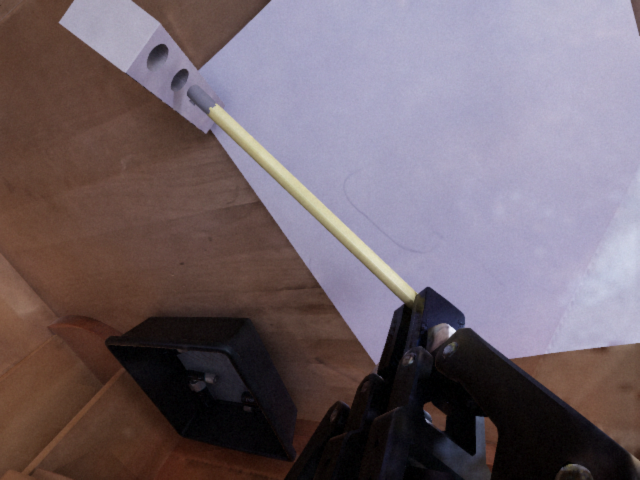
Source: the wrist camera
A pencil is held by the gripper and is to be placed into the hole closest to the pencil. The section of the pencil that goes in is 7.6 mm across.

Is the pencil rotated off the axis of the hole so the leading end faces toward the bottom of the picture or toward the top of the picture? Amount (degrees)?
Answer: up, 6°

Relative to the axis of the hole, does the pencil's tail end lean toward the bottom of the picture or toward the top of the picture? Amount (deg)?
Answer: down, 6°

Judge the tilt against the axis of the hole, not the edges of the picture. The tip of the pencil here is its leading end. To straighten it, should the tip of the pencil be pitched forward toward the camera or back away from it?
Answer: The tip should be pitched forward toward the camera.

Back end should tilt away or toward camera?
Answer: away
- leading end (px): [192, 90]
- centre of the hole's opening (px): [179, 80]
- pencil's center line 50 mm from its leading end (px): [267, 161]

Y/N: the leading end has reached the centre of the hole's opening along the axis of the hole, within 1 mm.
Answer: no
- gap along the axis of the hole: 7.5 mm
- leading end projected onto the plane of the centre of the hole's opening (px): [179, 80]
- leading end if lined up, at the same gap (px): [192, 90]
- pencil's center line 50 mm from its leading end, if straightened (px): [278, 155]
